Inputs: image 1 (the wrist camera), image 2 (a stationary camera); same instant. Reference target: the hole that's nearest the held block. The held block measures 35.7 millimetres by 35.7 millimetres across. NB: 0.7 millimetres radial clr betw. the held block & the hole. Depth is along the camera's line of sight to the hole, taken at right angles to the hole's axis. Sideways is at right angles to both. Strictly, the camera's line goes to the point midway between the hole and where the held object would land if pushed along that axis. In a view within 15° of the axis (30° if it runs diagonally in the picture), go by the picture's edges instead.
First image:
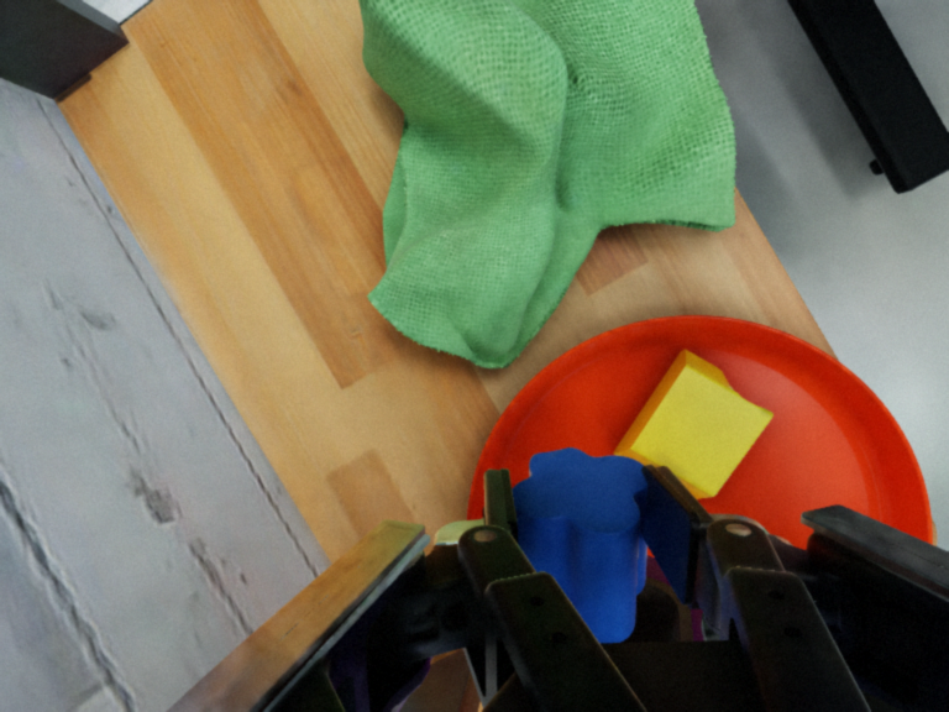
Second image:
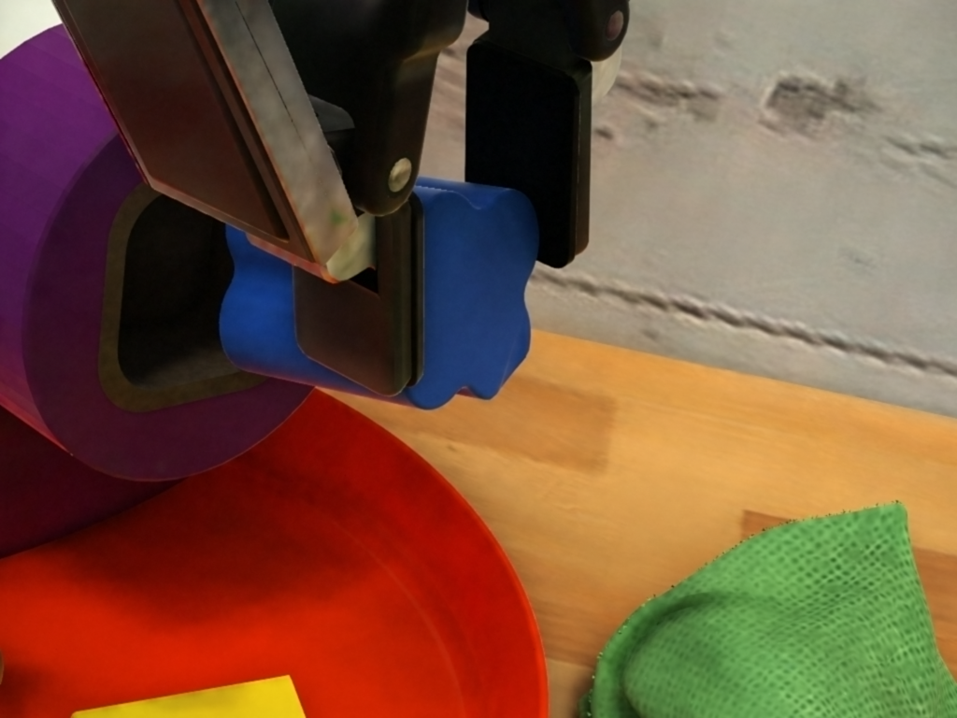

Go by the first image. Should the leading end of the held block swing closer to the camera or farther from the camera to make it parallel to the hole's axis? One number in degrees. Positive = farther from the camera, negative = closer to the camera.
-12
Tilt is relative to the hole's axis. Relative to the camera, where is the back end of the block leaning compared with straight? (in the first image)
Toward the camera
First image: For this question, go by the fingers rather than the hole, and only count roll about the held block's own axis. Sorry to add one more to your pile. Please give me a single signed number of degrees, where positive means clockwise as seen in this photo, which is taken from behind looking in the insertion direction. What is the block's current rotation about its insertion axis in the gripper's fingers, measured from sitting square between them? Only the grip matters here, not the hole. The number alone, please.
26
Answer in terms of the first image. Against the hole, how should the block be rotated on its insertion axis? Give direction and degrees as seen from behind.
Anticlockwise 8°
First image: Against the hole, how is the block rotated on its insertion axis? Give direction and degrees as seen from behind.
Clockwise 8°
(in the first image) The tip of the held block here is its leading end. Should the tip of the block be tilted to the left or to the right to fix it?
The tip should be tilted to the left.
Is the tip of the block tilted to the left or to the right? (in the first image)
The tip is tilted to the right.
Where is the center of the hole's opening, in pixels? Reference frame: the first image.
(618, 610)
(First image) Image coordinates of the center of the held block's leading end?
(581, 589)
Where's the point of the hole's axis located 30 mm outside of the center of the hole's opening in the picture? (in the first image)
(639, 527)
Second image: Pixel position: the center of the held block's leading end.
(290, 265)
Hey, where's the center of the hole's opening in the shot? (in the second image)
(210, 282)
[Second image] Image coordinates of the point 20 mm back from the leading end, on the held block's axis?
(380, 281)
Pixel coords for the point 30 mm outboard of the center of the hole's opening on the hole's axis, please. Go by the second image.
(321, 346)
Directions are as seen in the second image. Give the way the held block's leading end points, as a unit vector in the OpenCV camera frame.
[-0.80, -0.16, 0.58]
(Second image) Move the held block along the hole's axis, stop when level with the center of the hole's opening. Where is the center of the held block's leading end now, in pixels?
(270, 254)
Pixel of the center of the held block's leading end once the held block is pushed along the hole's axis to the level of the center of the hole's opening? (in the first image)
(577, 604)
